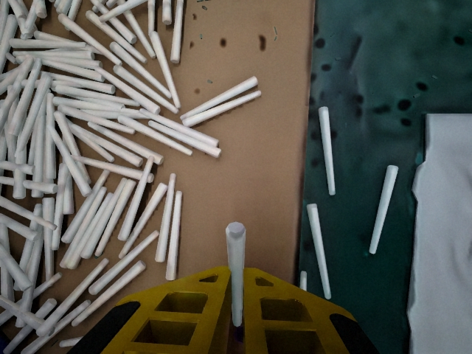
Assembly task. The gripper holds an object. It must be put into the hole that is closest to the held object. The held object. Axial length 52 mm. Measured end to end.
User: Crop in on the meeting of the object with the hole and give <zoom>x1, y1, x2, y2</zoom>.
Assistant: <zoom>190, 254, 290, 354</zoom>
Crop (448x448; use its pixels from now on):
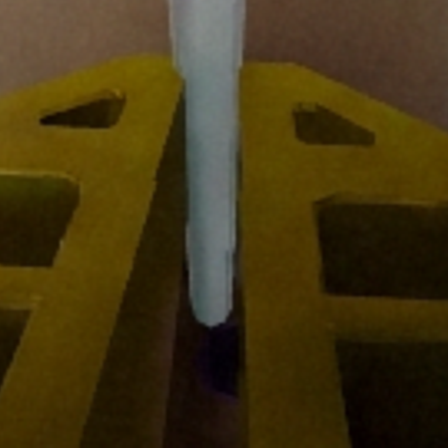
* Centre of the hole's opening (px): (235, 360)
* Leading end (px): (211, 311)
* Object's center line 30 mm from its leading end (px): (208, 93)
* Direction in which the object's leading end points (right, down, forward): [0.01, 0.84, 0.54]
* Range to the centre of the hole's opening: 11.9 cm
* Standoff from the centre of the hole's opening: 1 mm
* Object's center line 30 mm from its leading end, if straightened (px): (206, 65)
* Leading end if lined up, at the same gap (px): (235, 353)
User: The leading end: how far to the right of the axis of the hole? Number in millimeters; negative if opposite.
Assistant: -2
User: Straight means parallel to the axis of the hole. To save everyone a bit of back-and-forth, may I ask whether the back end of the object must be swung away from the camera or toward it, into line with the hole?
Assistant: Away
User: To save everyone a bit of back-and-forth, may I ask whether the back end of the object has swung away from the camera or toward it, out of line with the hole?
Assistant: Toward
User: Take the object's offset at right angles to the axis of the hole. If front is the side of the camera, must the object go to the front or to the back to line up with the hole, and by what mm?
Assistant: To the front, 4 mm.
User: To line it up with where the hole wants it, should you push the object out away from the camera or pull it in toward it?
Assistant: Pull in
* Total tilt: 5.2°
